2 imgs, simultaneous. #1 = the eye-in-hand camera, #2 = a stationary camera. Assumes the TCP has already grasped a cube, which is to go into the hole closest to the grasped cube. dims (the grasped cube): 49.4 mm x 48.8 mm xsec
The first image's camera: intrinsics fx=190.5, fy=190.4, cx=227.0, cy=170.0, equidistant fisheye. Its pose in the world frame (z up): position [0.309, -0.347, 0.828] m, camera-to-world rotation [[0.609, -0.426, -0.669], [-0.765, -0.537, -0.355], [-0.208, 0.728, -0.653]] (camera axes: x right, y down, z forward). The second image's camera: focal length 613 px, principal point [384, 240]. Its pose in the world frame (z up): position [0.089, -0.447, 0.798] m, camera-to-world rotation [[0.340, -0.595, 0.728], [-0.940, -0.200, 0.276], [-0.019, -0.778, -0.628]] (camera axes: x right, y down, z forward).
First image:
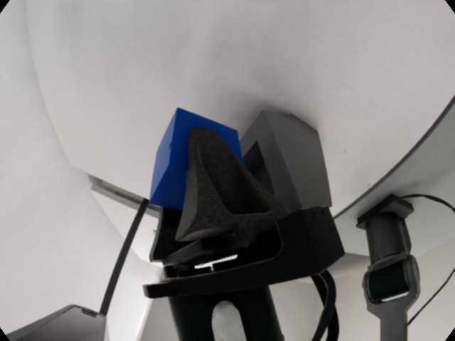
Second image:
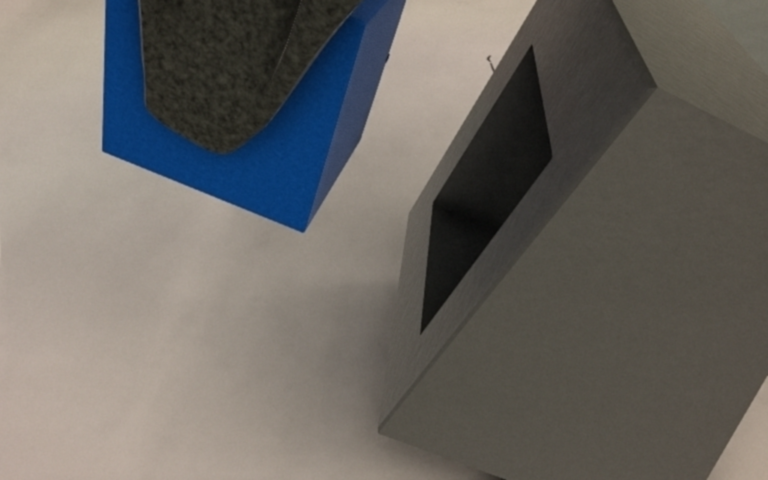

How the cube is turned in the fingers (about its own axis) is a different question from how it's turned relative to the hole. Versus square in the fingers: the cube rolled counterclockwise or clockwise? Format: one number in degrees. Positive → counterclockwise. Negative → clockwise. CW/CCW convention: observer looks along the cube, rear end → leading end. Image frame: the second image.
+2
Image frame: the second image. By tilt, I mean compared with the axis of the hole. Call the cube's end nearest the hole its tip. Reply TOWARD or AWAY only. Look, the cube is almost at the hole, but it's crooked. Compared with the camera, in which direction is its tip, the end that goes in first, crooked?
TOWARD
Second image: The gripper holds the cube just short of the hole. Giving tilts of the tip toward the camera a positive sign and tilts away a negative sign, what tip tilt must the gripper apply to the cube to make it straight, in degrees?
-10°
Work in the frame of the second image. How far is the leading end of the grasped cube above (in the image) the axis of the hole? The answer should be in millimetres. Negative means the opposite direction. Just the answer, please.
+8
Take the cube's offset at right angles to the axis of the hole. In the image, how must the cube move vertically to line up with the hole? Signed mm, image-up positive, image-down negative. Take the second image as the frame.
-8 mm
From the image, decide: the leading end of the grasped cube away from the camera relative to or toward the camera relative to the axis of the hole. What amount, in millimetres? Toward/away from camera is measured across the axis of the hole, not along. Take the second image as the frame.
Away, 9 mm
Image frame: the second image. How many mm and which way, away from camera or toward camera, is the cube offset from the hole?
9 mm away from the camera.
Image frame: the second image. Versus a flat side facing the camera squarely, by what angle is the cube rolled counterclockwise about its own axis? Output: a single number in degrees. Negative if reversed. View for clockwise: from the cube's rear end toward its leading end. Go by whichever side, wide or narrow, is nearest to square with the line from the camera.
-26
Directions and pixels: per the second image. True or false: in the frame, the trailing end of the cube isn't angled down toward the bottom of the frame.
False
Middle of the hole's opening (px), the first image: [249, 180]
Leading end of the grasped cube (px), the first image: [224, 173]
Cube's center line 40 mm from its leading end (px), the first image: [174, 159]
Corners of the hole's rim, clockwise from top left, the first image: [256, 140], [274, 193], [242, 217], [231, 171]
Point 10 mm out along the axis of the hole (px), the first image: [239, 180]
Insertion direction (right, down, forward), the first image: [0.89, 0.08, 0.45]
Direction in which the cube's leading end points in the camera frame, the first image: [0.84, 0.25, 0.48]
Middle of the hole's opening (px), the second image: [477, 185]
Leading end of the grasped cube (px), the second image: [364, 97]
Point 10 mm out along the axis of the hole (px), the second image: [438, 167]
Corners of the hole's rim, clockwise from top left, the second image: [532, 42], [553, 157], [419, 336], [432, 202]
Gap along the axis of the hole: 31 mm
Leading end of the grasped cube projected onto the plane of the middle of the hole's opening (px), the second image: [482, 151]
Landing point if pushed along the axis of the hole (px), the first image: [257, 176]
